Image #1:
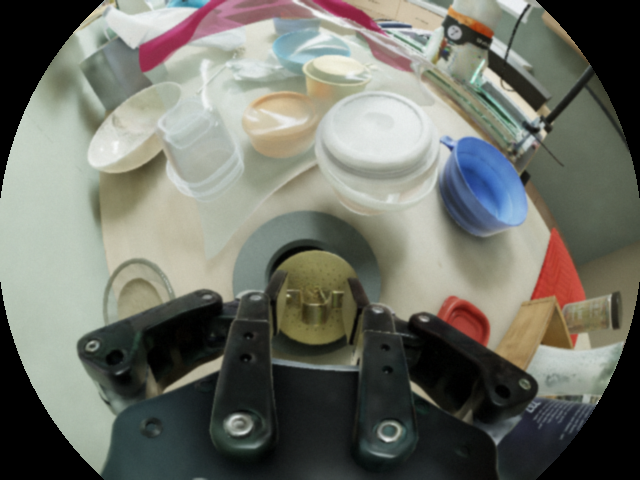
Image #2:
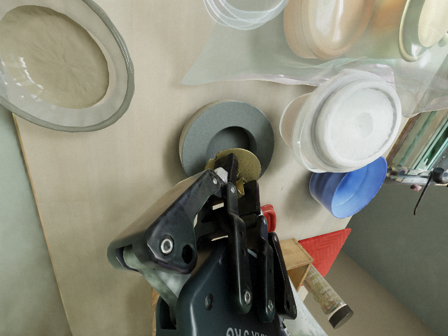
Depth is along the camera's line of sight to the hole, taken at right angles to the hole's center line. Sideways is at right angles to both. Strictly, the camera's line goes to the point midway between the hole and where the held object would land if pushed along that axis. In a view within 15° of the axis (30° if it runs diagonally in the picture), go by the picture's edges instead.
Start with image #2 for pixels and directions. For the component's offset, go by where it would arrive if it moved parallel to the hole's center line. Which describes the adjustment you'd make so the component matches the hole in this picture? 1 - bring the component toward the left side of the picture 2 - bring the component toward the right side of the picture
2
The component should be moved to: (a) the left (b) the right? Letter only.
b
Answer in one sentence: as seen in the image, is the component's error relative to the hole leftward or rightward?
Its error is leftward.
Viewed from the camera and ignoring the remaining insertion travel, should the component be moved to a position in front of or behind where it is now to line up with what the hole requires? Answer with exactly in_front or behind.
in_front
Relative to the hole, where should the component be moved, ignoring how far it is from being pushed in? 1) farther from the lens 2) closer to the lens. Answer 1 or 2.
2
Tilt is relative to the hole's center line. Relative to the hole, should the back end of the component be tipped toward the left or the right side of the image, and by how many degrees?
Toward the right side, 14 degrees
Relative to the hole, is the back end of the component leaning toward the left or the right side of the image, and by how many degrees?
Toward the left side, 14 degrees
